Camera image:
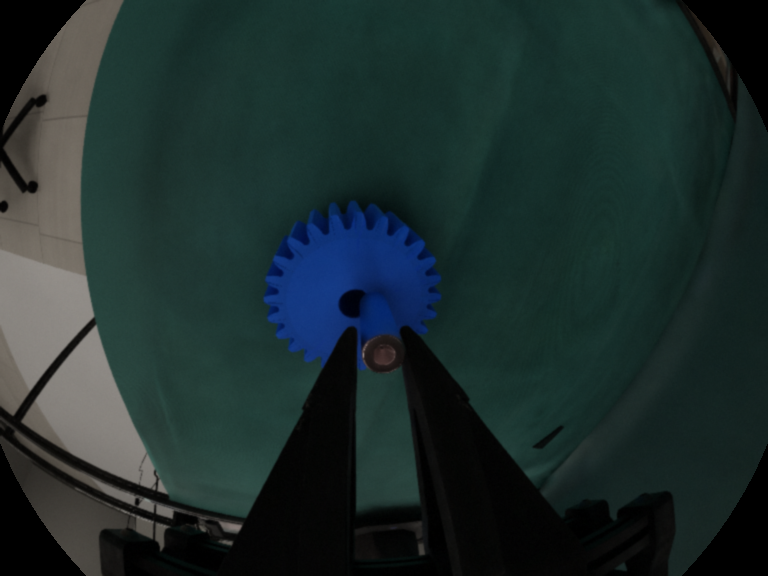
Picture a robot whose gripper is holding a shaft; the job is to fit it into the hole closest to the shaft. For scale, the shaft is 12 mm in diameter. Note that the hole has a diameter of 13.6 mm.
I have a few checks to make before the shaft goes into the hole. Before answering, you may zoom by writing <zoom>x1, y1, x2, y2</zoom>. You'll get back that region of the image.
<zoom>280, 260, 410, 390</zoom>
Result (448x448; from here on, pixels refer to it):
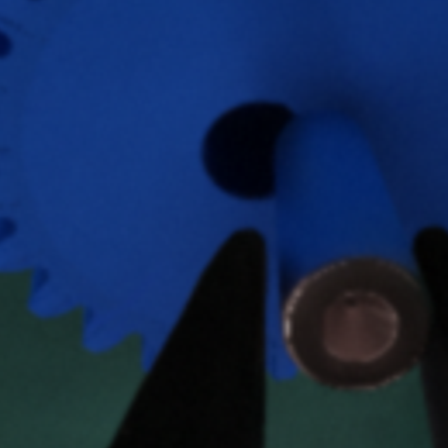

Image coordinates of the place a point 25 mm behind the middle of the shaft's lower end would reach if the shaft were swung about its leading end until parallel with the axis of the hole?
(359, 273)

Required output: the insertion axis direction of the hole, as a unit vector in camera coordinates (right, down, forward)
[-0.19, -0.44, 0.88]

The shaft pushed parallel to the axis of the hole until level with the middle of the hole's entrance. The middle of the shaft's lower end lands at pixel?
(317, 141)

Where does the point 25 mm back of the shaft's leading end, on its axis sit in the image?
(335, 220)

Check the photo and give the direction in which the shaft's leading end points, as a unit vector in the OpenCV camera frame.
[-0.09, -0.21, 0.97]

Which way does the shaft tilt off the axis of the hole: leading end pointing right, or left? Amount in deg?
right, 2 degrees

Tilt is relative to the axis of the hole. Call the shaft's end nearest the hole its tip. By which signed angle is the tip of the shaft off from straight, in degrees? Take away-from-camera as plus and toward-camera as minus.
+15°

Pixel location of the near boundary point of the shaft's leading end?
(310, 109)

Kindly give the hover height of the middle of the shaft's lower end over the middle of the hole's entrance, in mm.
3.4 mm

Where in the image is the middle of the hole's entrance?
(258, 151)
